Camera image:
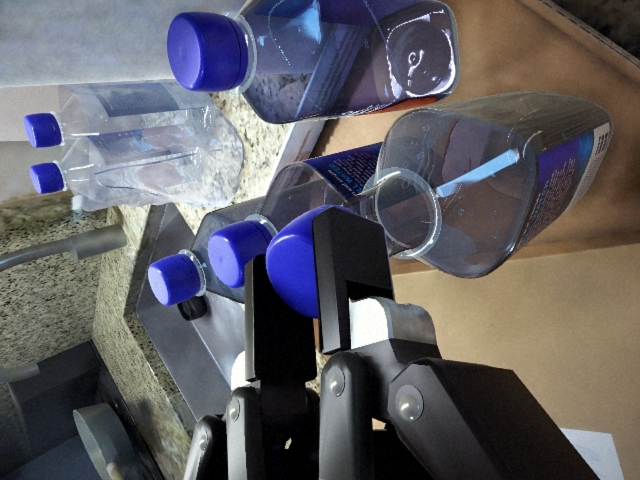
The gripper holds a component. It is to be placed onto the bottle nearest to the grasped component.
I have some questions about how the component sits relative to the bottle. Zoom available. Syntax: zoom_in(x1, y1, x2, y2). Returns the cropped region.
zoom_in(260, 120, 460, 320)
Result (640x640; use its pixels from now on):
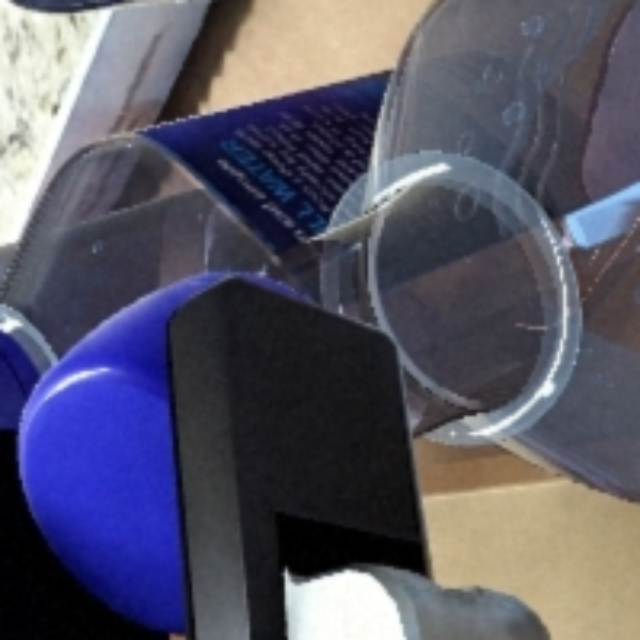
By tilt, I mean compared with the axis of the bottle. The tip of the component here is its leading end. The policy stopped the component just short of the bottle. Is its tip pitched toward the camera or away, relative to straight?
Its tip is pitched away from the camera.
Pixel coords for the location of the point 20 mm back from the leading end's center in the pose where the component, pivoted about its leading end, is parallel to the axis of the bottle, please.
(112, 471)
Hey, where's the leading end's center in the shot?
(257, 403)
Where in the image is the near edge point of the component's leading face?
(366, 350)
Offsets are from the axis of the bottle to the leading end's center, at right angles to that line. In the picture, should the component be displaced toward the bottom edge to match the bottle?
No
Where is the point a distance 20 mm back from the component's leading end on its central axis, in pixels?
(147, 498)
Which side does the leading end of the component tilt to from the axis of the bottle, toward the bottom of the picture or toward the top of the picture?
Up
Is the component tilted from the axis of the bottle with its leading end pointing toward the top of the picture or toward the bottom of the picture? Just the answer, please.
Up
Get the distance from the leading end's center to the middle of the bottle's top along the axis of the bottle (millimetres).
7.2 mm
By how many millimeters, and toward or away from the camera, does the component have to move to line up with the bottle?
6.1 mm toward the camera.
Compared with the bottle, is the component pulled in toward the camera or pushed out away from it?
Pushed out
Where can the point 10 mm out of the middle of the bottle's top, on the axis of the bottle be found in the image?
(271, 379)
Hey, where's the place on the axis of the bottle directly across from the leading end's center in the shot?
(290, 371)
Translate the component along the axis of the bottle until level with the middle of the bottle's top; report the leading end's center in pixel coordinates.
(303, 382)
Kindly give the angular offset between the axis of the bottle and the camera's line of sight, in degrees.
43°
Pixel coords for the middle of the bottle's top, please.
(336, 350)
